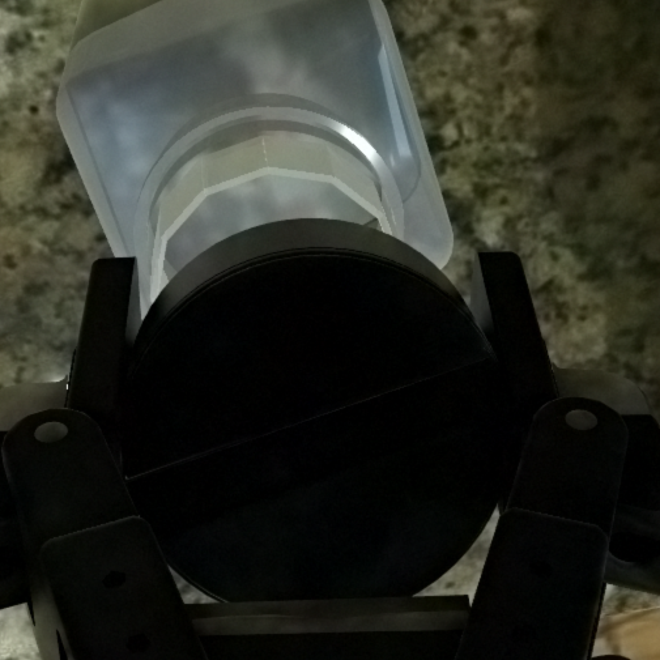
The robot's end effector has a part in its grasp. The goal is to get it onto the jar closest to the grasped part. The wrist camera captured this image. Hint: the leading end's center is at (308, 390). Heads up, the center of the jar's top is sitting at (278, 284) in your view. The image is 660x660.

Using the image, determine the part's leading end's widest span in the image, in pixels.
360 px
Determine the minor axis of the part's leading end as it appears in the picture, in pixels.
335 px
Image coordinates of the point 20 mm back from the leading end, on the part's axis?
(317, 447)
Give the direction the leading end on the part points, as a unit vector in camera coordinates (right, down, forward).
[-0.09, -0.23, 0.97]
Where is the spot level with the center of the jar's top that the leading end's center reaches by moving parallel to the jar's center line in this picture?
(284, 242)
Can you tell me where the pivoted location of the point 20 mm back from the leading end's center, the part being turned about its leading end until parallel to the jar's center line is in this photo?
(321, 470)
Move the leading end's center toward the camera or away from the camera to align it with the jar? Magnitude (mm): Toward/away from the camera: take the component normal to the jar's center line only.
Away, 8 mm
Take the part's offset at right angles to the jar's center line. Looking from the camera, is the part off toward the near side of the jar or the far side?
Near side
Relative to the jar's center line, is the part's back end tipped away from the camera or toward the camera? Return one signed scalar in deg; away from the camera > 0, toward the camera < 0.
-10
